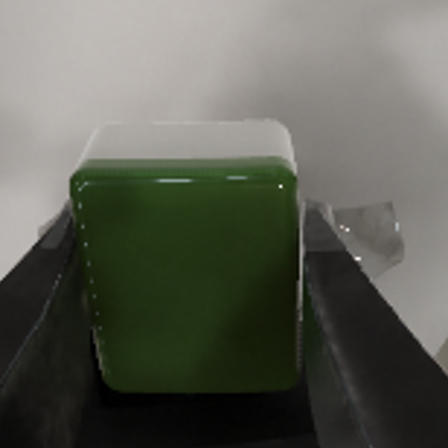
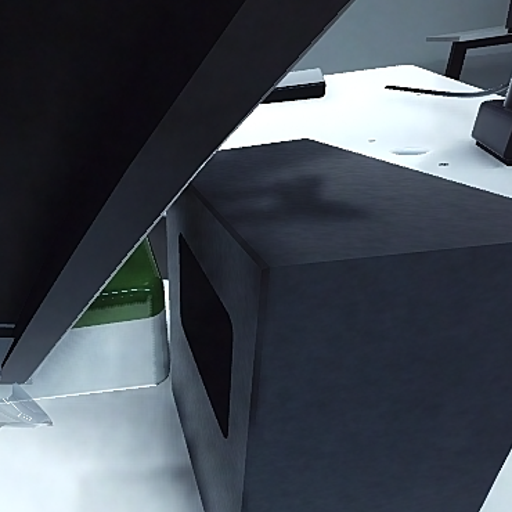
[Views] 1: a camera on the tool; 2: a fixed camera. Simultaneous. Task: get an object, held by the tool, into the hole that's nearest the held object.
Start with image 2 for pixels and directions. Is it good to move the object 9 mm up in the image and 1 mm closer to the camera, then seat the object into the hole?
No. That move goes the wrong way. Tilt the object's rear end 2.8° up in the image, pivoting on its leading end. Roll it 7.9° counterclockwise, as seen from its rear end. Move the object 9 mm down in the image and 1 mm closer to the camera. Then push it straight in.
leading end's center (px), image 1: (203, 358)
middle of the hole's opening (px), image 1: (174, 362)
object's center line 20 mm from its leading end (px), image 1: (195, 271)
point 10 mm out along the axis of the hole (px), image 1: (169, 326)
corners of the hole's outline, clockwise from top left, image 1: (87, 329), (252, 318), (273, 394), (84, 408)
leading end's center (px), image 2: (152, 279)
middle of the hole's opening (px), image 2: (199, 322)
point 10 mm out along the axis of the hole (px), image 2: (142, 327)
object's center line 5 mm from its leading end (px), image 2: (125, 283)
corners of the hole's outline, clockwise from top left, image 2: (178, 229), (233, 323), (227, 447), (180, 322)
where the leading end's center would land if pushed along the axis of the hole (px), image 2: (192, 275)
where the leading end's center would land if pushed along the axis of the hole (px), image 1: (205, 384)

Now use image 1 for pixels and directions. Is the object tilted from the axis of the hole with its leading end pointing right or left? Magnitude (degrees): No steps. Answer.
0.8° right
